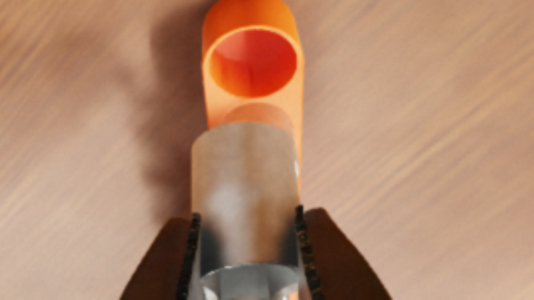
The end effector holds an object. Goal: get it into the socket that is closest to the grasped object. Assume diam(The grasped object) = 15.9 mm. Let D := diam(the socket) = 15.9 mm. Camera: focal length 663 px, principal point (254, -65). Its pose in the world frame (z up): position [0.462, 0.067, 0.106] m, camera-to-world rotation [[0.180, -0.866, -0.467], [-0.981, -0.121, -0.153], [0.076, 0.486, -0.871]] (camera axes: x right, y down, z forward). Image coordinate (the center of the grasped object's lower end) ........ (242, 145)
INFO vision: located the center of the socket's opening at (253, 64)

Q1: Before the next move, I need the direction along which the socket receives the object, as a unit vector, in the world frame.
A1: [0.00, 0.00, -1.00]

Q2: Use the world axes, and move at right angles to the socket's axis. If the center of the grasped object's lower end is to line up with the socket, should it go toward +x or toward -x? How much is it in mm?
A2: +x, 0.5 mm

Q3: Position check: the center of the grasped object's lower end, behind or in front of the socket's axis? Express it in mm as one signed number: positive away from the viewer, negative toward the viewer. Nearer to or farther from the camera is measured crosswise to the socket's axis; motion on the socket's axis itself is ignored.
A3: -0.3

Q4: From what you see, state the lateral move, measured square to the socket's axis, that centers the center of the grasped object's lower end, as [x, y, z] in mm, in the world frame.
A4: [0.5, -3.1, 0.0]

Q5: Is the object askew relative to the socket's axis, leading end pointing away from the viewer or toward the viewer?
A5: Toward
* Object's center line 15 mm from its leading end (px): (249, 243)
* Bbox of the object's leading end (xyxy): [191, 118, 292, 170]
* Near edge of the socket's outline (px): (250, 29)
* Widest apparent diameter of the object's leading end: 101 px
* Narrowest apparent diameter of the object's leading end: 52 px
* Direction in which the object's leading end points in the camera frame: [-0.08, -0.68, 0.73]
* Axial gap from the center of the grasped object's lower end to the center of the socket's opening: 19.3 mm
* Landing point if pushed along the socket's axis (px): (235, 65)
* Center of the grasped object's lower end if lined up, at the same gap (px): (262, 145)
